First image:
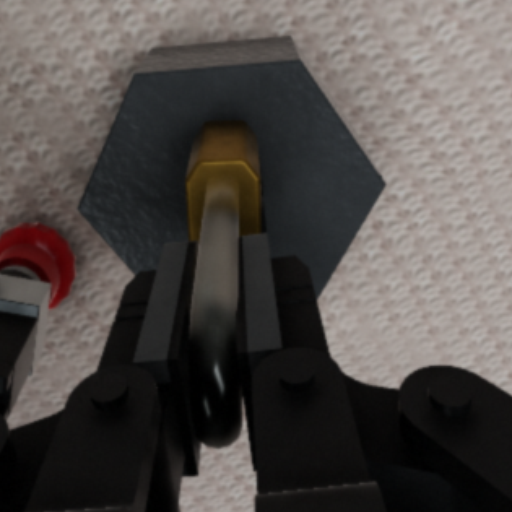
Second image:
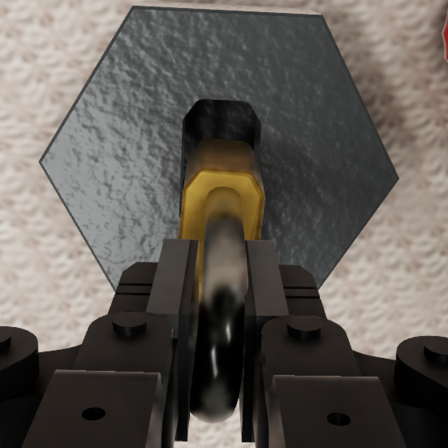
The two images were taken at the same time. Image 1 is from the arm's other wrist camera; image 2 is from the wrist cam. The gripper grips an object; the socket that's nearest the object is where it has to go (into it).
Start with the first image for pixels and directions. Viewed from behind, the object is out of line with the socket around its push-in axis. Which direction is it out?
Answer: Clockwise
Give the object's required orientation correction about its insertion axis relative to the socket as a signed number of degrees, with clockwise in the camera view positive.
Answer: -3°
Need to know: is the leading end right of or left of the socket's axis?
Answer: Left
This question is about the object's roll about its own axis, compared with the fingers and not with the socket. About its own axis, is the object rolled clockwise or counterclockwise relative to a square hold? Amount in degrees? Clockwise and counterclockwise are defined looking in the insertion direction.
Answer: 5 degrees clockwise
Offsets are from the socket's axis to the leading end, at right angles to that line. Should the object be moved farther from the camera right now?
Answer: Yes
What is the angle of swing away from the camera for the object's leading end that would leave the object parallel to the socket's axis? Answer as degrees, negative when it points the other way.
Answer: -1
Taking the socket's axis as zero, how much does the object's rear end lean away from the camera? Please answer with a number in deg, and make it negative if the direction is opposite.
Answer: -1
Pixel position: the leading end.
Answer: x=227, y=176
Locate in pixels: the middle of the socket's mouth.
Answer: x=230, y=197
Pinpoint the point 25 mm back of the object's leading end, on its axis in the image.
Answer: x=225, y=214
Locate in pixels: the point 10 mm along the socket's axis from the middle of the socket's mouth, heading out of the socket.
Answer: x=229, y=213
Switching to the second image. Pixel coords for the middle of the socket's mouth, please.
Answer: x=219, y=170
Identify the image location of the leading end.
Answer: x=218, y=204
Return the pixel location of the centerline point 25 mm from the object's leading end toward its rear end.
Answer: x=218, y=236
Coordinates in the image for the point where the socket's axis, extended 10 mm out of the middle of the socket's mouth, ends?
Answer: x=219, y=180
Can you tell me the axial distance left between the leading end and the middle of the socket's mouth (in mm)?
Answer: 2.4
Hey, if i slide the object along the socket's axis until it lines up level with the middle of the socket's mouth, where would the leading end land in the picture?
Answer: x=218, y=201
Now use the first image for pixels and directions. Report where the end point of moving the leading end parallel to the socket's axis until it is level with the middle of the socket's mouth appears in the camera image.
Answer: x=227, y=172
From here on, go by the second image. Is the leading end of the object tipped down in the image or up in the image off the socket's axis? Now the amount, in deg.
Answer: 1 degree up
